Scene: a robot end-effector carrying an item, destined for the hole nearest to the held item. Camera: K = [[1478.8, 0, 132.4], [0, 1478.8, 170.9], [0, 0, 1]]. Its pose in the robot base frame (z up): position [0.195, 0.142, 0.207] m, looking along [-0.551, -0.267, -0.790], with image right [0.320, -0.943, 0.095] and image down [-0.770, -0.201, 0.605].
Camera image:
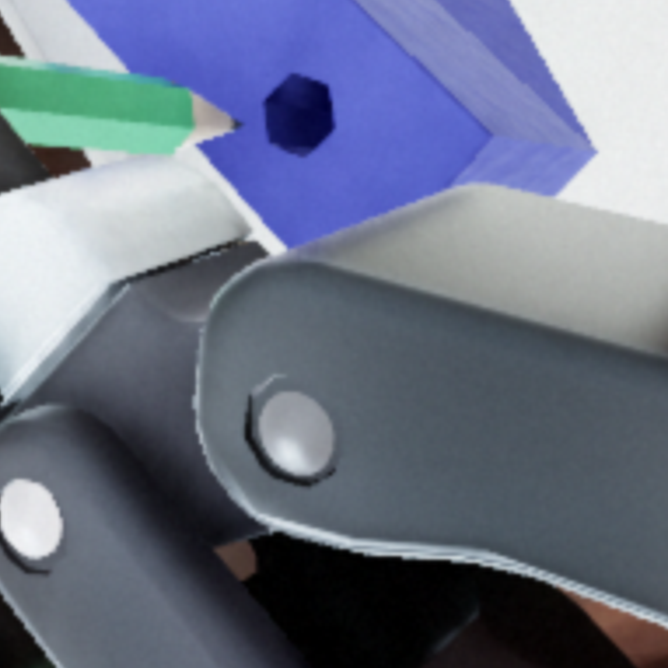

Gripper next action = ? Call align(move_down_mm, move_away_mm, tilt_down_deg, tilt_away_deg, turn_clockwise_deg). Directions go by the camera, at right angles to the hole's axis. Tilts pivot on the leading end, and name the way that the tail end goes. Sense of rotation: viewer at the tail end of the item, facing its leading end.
align(-1.8, -5.7, -1, -8, 0)

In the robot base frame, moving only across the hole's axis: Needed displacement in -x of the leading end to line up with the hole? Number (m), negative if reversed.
-0.0042

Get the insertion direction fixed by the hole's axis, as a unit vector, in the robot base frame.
[-0.29, -0.78, -0.56]

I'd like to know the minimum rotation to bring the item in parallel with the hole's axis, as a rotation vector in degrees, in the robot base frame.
[7, 1, -5]

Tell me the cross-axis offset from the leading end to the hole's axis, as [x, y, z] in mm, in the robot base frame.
[4.2, -3.4, 2.5]
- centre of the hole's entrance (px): (298,115)
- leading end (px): (241,125)
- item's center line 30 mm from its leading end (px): (24,100)
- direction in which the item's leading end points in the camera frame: [0.70, 0.05, 0.71]
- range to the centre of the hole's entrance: 15.2 cm
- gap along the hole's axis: 0.0014 m
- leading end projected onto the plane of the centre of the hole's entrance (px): (248,126)
